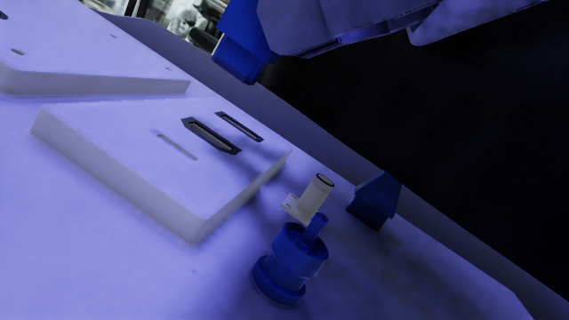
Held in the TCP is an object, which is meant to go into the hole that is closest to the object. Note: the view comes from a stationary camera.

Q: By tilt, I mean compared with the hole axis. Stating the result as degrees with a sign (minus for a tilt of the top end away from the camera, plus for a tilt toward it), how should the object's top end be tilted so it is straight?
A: -5°
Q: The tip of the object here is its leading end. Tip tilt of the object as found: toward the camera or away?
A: As found, the tip is tilted 5° away from the camera.
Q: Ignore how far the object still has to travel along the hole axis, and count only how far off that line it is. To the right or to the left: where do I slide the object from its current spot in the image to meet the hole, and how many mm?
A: To the right, 4.5 mm
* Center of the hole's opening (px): (210, 135)
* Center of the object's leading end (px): (231, 72)
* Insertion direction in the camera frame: [-0.53, 0.81, 0.25]
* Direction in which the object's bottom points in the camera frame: [-0.54, 0.78, 0.32]
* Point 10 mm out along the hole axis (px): (223, 113)
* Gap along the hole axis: 24.2 mm
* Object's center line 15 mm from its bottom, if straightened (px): (253, 34)
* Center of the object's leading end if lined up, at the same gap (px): (242, 79)
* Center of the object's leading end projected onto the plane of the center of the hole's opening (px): (199, 129)
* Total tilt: 5°
